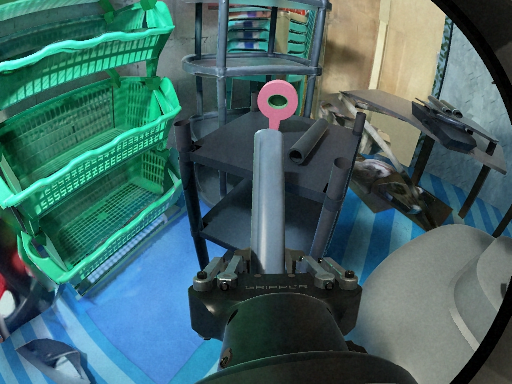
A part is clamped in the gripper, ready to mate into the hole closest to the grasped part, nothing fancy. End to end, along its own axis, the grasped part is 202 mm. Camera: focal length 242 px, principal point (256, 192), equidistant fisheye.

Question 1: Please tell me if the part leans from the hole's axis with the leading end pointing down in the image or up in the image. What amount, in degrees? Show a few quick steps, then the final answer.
Leading end at (268, 135)
50 mm back along its center line: (268, 172)
If it were straight, that would be at (263, 154)
The difference has a component of 20.9 px down in the image
At about 0.85 px/mm, that's 20.9 / 0.85 = 24.6 mm
Its rear end leans asin(24.6 / 50) = 29° that way, so its leading end points up in the image
=> 29° up
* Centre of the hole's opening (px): (277, 101)
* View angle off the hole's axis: 15°

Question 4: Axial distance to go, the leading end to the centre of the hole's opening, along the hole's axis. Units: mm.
Hard to tell from nearly end-on: roughly 131 to 177 mm. A side view would settle it.
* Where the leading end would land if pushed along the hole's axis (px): (277, 100)
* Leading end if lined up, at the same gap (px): (268, 137)
